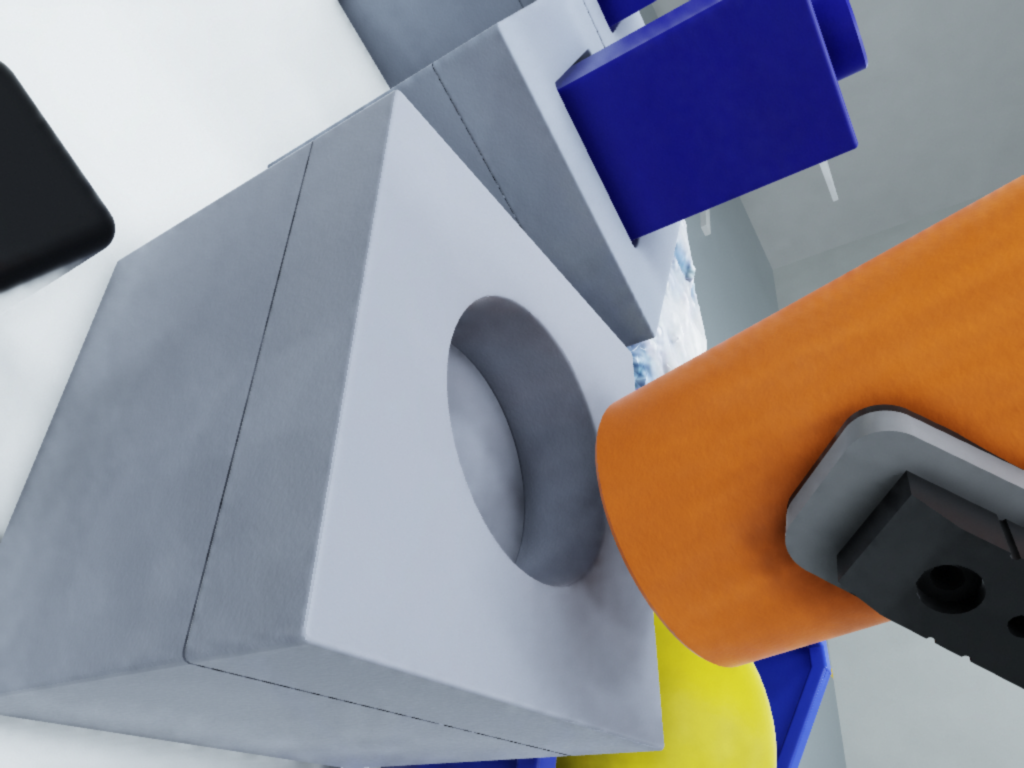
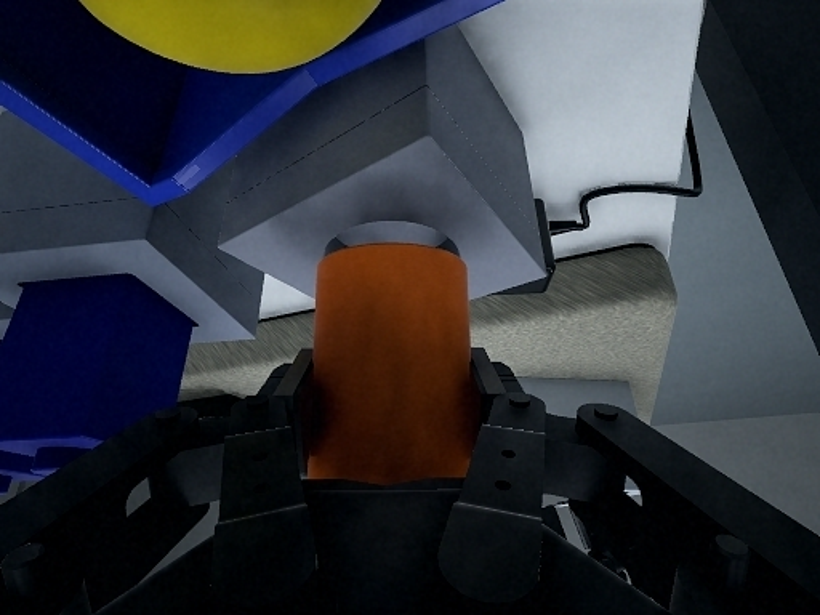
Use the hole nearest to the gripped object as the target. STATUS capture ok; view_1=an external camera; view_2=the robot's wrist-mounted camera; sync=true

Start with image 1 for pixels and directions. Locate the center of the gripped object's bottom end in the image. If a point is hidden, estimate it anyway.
(680, 524)

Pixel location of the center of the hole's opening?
(538, 435)

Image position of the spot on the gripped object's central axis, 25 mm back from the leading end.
(814, 467)

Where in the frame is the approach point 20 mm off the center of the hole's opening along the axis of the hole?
(641, 404)

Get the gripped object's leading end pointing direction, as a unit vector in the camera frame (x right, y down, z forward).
[-0.73, 0.46, 0.51]

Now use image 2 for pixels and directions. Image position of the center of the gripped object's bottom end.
(392, 270)

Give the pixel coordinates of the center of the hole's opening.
(392, 263)

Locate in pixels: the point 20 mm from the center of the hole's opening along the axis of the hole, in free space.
(391, 309)

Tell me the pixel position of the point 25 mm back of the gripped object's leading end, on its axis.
(392, 346)

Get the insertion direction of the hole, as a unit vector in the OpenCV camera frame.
[-0.01, -0.89, 0.45]

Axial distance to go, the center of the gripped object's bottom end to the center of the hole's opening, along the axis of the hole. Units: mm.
17.6 mm

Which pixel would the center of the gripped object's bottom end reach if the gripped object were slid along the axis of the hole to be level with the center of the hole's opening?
(392, 226)

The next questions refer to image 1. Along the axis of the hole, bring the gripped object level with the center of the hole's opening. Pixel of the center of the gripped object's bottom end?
(590, 543)

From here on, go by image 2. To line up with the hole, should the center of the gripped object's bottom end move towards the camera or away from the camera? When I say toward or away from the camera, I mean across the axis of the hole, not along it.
away

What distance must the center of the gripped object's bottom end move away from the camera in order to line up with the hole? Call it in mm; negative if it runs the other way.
+23.3

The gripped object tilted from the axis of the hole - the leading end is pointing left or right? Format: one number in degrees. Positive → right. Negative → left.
0

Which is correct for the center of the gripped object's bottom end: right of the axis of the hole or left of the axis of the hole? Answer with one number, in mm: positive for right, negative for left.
+0.2

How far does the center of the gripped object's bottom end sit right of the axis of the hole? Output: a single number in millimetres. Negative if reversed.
+0.2

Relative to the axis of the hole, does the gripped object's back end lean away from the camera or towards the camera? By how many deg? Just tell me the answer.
away, 12°

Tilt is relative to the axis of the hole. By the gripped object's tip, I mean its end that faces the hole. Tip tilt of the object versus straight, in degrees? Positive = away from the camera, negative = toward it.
-12°

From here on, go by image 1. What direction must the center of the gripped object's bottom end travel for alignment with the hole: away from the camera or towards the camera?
towards
